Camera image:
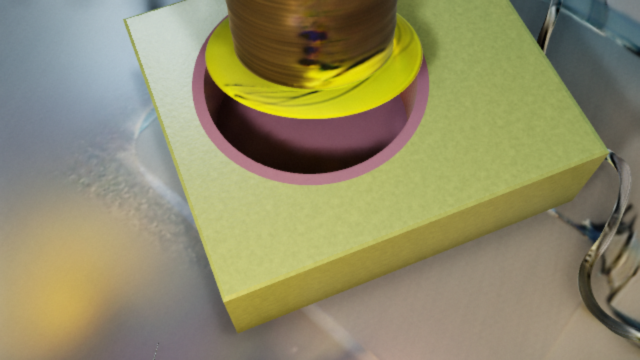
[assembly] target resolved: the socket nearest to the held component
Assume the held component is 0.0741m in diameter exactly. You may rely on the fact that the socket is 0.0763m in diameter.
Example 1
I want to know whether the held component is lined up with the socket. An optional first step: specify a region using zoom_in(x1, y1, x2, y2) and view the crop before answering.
zoom_in(140, 0, 490, 350)
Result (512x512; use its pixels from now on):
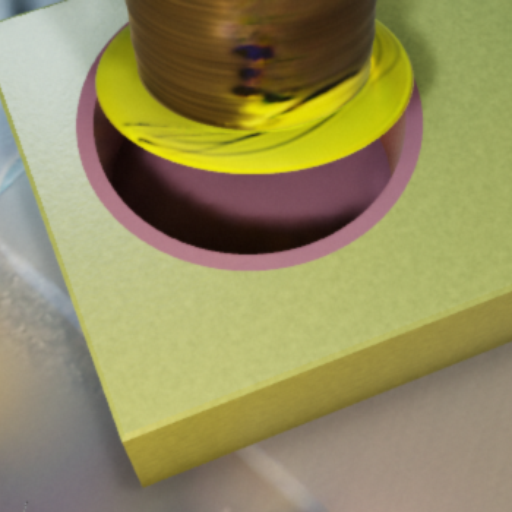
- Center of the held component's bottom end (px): [254, 74]
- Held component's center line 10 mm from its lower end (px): [253, 37]
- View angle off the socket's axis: 34°
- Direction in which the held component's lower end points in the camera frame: [0.01, 0.71, 0.71]
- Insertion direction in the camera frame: [0.00, 0.43, 0.90]
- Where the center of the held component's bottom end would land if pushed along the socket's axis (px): [255, 104]
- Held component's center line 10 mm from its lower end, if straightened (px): [254, 47]
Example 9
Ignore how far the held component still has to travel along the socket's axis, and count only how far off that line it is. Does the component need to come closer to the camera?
Yes.
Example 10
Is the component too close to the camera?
No.
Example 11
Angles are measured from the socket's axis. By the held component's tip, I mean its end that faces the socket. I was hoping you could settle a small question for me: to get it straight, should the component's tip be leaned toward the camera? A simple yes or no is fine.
No
